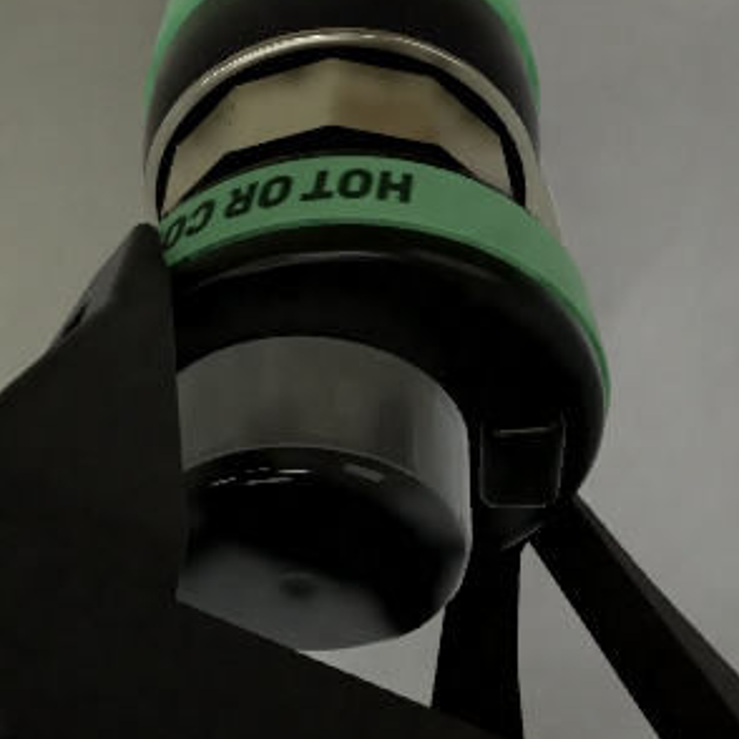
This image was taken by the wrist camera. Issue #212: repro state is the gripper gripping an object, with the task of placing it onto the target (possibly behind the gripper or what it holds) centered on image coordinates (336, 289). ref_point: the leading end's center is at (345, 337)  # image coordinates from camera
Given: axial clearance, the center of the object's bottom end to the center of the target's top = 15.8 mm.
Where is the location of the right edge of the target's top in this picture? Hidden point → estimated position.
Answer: (528, 289)
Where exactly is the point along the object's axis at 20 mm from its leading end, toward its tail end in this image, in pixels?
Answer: (344, 431)
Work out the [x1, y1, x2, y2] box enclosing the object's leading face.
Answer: [123, 145, 578, 477]
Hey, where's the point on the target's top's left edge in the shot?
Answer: (151, 289)
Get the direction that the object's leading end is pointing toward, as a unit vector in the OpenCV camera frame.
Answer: [0.08, -0.70, 0.71]
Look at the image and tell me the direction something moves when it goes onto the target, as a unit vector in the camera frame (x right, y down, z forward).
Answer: [0.08, -0.69, 0.72]
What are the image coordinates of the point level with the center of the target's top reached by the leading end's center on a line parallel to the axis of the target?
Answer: (345, 274)
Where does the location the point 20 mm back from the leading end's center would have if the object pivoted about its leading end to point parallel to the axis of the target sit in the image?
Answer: (344, 430)
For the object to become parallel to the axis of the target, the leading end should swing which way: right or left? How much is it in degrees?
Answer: 0°
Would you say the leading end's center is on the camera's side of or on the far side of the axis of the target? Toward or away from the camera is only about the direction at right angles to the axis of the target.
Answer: Camera's side
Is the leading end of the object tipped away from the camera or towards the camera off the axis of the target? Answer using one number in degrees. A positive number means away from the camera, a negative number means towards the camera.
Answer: 0
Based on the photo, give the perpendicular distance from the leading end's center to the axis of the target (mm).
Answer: 4
